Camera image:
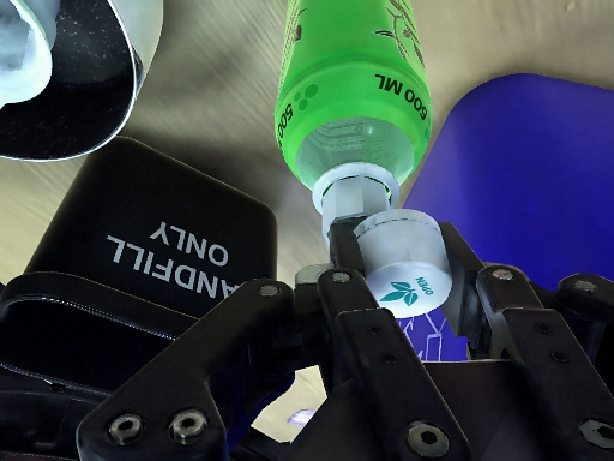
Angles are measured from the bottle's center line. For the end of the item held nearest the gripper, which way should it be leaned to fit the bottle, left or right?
left
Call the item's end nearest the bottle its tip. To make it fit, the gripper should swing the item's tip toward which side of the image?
Right
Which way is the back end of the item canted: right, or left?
It's canted right.
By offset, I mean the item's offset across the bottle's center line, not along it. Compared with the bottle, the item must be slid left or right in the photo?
Left
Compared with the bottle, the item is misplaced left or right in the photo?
Right
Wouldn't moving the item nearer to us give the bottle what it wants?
No
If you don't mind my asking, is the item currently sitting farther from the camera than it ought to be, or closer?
closer
